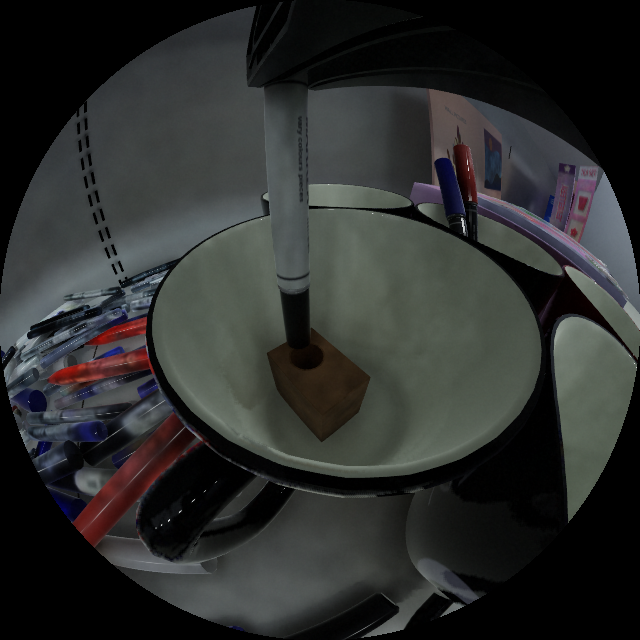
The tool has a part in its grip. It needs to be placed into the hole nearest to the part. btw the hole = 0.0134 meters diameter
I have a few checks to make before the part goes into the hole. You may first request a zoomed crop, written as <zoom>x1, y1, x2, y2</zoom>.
<zoom>230, 240, 380, 390</zoom>
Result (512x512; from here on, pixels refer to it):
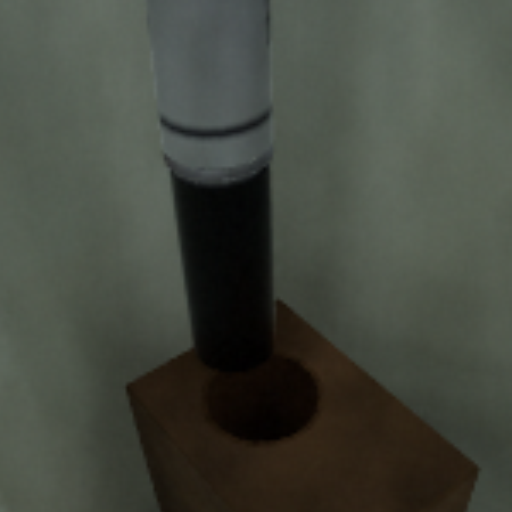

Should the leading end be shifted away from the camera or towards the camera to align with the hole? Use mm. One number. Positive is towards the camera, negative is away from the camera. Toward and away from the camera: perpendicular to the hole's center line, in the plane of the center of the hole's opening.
+6.2

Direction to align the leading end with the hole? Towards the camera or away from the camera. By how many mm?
towards, 6.2 mm

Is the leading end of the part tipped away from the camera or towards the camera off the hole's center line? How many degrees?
0°

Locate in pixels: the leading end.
[235, 344]

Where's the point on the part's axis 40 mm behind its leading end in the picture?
[210, 34]

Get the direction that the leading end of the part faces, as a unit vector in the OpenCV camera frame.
[0.00, 0.75, 0.67]

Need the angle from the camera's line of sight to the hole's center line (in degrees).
39°

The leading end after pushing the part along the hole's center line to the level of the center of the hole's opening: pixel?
[236, 359]

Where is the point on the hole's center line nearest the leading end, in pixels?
[261, 381]

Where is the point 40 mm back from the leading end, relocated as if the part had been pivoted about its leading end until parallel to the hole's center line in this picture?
[210, 34]

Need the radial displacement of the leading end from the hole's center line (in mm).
6.8 mm
